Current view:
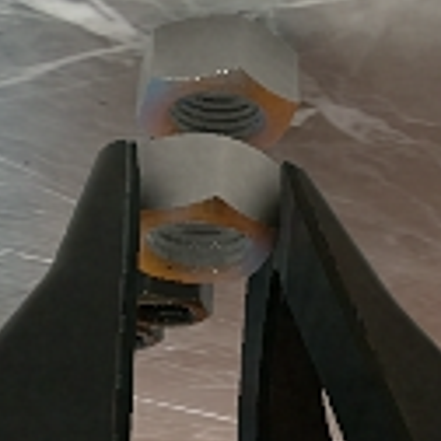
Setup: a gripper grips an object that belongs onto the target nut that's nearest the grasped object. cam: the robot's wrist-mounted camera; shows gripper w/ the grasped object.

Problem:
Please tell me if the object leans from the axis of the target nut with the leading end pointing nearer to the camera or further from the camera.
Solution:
Further
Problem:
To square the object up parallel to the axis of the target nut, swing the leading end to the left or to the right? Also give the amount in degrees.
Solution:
Left, 0.5 degrees
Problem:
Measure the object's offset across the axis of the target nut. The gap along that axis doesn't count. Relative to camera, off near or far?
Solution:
Near
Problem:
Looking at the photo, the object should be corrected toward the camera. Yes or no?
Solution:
No
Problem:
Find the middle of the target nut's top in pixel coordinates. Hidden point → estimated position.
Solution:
(215, 121)
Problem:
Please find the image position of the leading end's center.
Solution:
(200, 176)
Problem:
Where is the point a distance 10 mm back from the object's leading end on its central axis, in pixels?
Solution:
(196, 236)
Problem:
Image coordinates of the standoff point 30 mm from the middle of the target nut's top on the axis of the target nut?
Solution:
(209, 304)
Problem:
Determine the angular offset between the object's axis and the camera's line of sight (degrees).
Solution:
58.5 degrees
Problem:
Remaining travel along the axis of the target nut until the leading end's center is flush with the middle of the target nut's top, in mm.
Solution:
11.1 mm
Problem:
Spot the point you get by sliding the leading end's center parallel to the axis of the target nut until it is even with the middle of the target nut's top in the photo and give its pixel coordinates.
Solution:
(202, 112)
